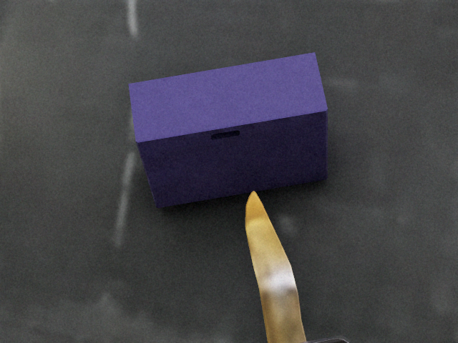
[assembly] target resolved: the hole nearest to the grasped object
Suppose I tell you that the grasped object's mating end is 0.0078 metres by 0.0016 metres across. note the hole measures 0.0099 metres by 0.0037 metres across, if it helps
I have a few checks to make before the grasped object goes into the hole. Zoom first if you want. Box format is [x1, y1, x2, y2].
[150, 90, 340, 280]
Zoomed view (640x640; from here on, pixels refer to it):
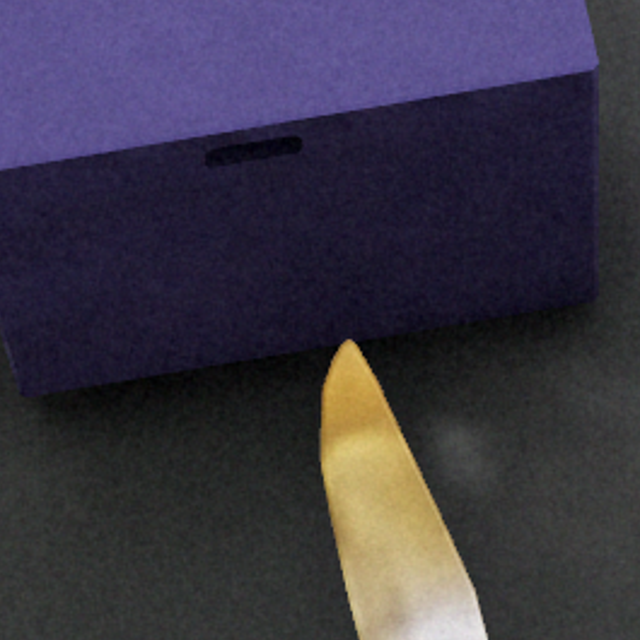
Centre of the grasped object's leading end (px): (344,338)
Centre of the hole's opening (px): (253,151)
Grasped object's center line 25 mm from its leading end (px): (391,574)
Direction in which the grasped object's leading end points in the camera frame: [-0.17, -0.87, 0.46]
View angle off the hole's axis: 60.1°
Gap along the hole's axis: 20 mm
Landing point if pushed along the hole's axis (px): (313,161)
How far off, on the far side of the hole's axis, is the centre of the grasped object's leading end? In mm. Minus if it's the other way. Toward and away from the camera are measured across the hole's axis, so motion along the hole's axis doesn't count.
4
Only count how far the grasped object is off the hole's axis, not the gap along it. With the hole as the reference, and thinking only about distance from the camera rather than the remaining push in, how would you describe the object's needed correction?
Closer to the camera
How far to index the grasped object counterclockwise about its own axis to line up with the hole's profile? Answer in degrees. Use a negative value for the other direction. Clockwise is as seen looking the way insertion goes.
2.6
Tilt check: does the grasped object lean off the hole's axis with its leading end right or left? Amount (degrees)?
Left, 0.9°
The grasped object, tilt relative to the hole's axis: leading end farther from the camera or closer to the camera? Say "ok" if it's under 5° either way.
ok
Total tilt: 1.2°
